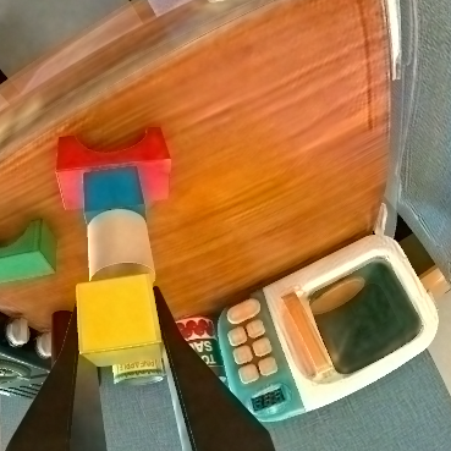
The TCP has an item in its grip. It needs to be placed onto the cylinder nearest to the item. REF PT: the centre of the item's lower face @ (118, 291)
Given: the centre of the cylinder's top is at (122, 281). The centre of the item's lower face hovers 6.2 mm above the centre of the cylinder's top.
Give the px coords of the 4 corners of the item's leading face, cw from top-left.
(74, 282), (149, 270), (154, 298), (92, 307)
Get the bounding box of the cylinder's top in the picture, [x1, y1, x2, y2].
[89, 262, 155, 297]
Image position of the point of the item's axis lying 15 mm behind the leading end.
(122, 325)
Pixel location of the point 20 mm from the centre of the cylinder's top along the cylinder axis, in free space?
(127, 323)
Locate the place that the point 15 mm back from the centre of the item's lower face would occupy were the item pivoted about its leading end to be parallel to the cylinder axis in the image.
(121, 323)
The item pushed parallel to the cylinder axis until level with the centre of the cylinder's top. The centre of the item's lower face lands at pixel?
(116, 278)
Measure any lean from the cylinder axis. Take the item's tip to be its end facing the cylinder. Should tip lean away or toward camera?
away
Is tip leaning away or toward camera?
toward
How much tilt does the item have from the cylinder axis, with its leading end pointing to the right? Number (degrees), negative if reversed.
-1
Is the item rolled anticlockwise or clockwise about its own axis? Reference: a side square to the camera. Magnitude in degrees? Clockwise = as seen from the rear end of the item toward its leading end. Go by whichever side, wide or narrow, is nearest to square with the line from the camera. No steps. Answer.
6 deg anticlockwise
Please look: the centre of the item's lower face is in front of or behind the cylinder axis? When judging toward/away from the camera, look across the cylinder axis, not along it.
In front
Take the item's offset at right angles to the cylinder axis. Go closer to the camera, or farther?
Farther.
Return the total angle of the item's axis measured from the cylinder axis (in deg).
7
